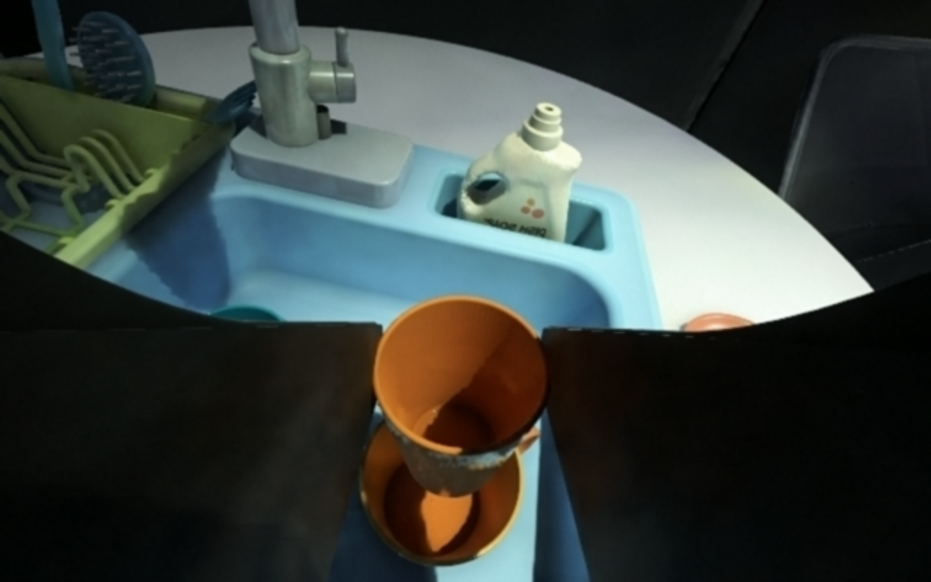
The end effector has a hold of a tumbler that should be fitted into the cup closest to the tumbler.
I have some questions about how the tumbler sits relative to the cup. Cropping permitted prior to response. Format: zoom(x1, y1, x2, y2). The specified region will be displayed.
zoom(310, 292, 600, 582)
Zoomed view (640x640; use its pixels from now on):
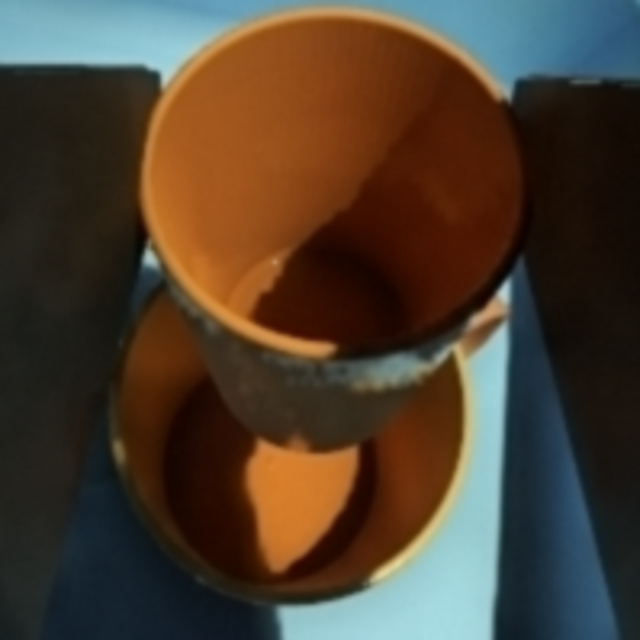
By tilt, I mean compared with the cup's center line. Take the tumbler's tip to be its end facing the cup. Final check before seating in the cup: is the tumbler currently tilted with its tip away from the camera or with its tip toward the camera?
It is tilted with its tip 2° away from the camera.
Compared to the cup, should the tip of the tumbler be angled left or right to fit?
Left.
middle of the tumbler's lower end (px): (315, 343)
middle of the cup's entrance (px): (296, 389)
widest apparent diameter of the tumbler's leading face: 210 px
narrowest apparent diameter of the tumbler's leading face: 207 px
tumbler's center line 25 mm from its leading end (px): (324, 271)
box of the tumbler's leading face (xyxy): [210, 246, 417, 456]
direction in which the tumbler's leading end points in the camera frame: [-0.07, 0.65, 0.76]
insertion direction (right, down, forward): [-0.15, 0.65, 0.74]
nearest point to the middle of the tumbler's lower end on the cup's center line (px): (310, 346)
